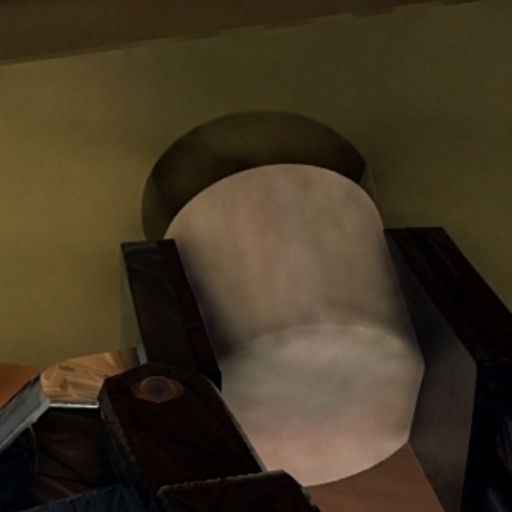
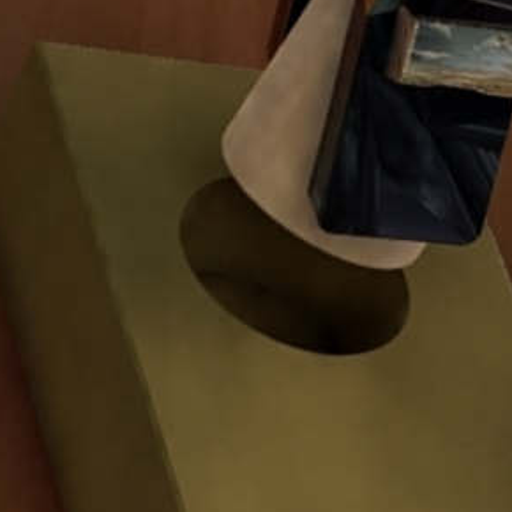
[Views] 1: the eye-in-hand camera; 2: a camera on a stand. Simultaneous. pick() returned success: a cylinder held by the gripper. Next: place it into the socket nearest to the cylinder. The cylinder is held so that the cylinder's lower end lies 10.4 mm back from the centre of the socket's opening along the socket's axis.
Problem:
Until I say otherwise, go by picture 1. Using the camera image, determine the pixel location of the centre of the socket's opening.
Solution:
(256, 212)
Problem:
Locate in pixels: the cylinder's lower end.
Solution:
(268, 248)
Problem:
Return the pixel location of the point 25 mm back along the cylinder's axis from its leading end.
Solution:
(303, 386)
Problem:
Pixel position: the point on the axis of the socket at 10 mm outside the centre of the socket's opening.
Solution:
(256, 250)
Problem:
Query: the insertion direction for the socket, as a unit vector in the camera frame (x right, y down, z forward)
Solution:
[0.19, -0.58, 0.79]
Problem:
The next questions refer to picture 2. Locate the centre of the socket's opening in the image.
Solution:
(295, 264)
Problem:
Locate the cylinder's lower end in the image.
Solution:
(319, 196)
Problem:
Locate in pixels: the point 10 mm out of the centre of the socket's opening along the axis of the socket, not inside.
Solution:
(324, 208)
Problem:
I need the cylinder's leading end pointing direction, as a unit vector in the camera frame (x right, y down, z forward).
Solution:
[-0.49, 0.75, 0.45]
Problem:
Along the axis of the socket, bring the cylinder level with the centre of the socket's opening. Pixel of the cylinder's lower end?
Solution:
(288, 254)
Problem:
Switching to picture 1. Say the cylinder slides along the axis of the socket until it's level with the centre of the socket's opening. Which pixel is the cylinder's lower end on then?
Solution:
(268, 209)
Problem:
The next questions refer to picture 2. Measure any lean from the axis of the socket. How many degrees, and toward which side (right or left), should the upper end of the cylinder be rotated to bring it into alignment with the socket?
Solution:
5° to the left
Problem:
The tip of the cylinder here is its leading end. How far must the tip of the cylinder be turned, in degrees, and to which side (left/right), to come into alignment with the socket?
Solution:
5 degrees, right
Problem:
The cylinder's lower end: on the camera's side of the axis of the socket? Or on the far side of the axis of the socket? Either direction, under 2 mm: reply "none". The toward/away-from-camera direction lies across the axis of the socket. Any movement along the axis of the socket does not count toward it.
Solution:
none
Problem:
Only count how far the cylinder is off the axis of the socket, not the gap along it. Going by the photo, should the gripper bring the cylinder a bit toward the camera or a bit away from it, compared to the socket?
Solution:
A bit toward the camera, 1.1 mm.
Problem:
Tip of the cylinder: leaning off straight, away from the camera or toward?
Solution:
Toward
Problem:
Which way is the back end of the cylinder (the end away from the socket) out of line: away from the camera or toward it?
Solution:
Away from the camera
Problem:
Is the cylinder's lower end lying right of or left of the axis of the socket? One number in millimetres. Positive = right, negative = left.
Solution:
-1.3
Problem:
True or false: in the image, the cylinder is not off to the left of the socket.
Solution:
False
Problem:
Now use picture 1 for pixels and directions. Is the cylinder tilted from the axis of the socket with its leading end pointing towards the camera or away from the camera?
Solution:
towards
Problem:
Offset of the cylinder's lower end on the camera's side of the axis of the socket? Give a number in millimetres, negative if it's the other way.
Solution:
0.6
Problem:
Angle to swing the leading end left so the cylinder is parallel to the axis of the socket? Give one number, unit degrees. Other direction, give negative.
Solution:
-9
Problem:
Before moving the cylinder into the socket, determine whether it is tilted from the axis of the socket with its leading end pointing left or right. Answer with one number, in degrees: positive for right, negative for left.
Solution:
-9
